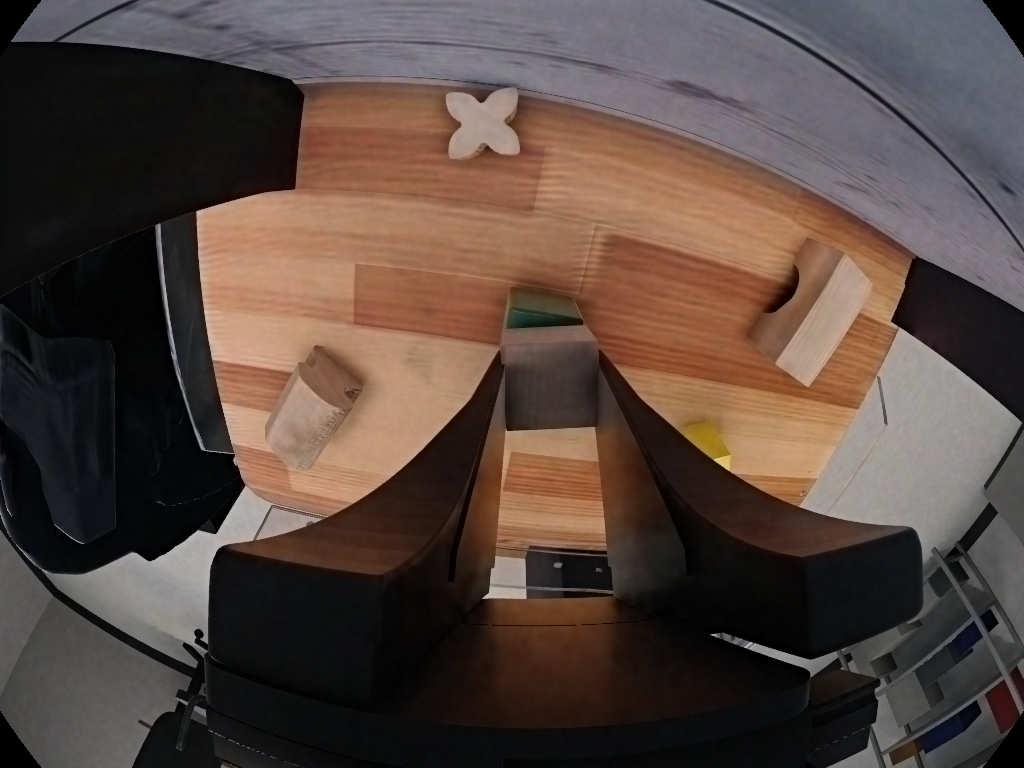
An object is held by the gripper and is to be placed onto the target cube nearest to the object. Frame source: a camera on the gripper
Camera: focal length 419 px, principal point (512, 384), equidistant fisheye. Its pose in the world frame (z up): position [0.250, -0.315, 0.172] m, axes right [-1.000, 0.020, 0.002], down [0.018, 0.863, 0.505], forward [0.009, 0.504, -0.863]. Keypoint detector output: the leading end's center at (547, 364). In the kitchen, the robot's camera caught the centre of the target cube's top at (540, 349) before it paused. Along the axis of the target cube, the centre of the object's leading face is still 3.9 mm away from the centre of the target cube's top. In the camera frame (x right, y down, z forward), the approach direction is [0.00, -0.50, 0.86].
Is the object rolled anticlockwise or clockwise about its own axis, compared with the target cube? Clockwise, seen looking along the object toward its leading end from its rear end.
Anticlockwise

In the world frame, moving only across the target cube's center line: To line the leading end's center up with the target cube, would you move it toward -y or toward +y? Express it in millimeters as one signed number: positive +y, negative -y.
-4

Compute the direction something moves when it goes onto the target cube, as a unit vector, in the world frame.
[0.00, 0.00, -1.00]

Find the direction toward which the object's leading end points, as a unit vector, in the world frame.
[-0.04, 0.21, -0.98]

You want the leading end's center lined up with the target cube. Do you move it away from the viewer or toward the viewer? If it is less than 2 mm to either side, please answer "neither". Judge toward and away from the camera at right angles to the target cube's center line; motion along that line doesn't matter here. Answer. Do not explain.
Toward

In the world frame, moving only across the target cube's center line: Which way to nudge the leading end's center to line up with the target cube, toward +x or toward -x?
+x

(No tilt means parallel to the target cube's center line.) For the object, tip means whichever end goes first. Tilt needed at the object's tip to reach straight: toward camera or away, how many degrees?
Toward, 12°

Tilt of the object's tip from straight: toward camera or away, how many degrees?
Away, 12°

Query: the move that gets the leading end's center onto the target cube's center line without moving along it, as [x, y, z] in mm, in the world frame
[2.6, -4.4, 0.0]

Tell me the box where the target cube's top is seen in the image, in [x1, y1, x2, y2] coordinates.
[496, 307, 585, 388]

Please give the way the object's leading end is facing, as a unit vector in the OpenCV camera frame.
[0.04, -0.31, 0.95]

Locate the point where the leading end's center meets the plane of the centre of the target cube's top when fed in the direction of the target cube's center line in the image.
(546, 359)

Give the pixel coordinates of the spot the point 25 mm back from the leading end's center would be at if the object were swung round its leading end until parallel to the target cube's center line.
(553, 400)
